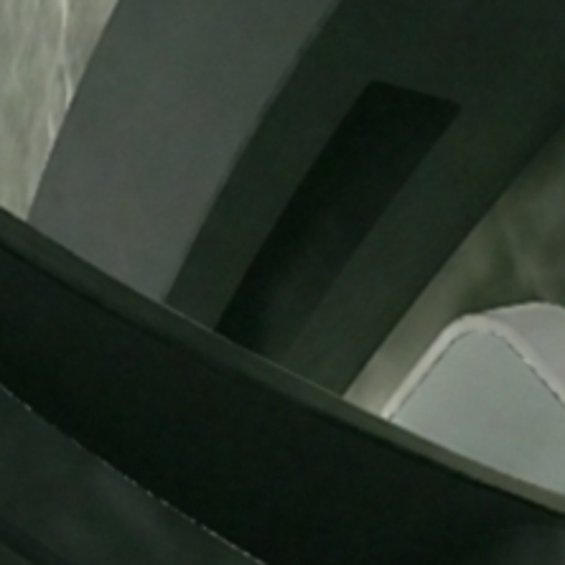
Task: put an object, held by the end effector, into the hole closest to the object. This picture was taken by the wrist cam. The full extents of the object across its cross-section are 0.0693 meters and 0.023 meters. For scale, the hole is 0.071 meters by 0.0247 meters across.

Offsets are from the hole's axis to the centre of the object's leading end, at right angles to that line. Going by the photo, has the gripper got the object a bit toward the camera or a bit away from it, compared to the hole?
A bit away from the camera, 20.0 mm.

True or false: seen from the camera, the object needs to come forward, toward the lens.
True

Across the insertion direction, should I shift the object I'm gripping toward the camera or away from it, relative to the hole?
I should shift it toward the camera.
